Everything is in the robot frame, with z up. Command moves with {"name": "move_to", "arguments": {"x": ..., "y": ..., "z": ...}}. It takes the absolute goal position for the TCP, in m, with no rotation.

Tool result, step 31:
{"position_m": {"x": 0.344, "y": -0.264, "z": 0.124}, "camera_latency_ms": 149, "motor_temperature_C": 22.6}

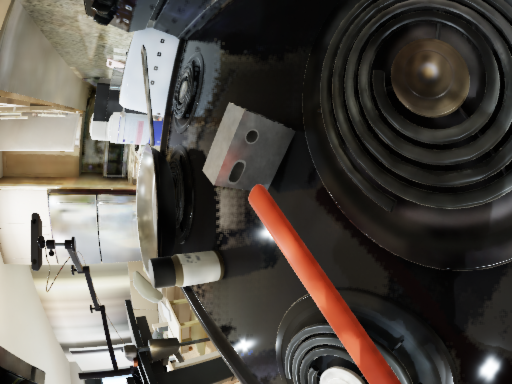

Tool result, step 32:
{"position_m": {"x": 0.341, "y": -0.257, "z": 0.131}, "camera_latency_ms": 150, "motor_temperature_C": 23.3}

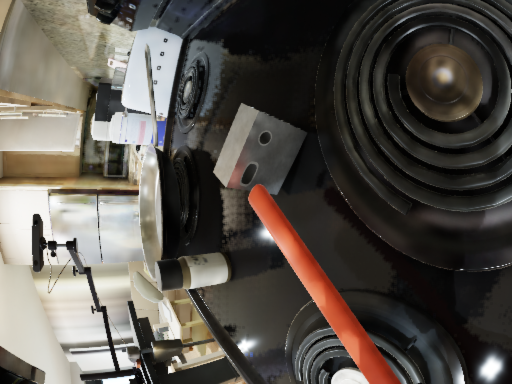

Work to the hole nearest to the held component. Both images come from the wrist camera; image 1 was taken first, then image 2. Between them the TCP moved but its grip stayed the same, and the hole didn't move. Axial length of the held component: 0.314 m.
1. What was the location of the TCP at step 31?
{"x": 0.344, "y": -0.264, "z": 0.124}
